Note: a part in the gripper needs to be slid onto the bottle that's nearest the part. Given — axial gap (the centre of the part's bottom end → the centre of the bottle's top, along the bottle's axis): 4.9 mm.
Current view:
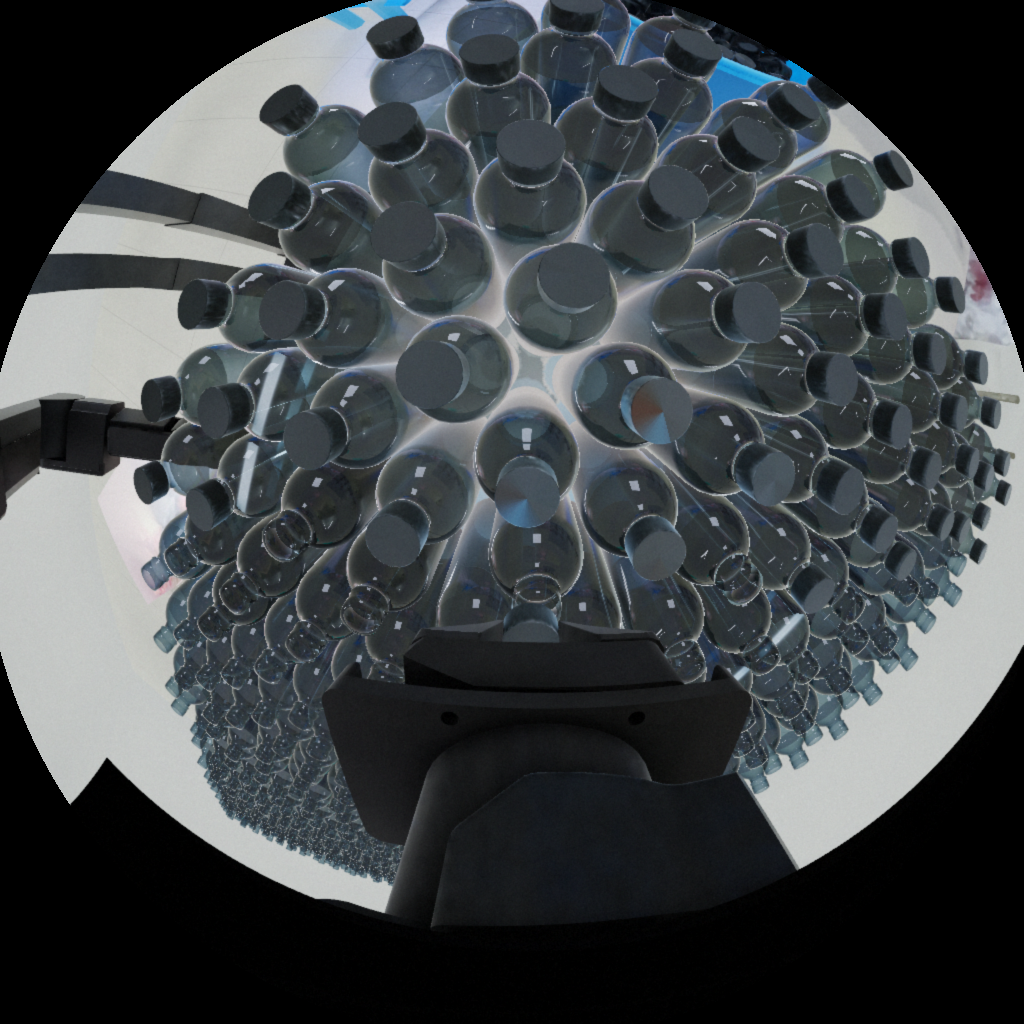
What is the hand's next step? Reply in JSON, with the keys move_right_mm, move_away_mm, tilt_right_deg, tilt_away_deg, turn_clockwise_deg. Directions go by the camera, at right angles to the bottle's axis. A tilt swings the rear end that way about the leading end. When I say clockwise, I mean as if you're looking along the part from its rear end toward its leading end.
{"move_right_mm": 3.9, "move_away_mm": -4.0, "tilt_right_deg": -1, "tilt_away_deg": 7, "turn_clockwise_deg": 0}
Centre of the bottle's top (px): [537, 613]
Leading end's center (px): [530, 625]
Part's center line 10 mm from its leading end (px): [530, 637]
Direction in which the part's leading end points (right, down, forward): [0.03, -0.29, 0.96]
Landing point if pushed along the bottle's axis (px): [530, 619]
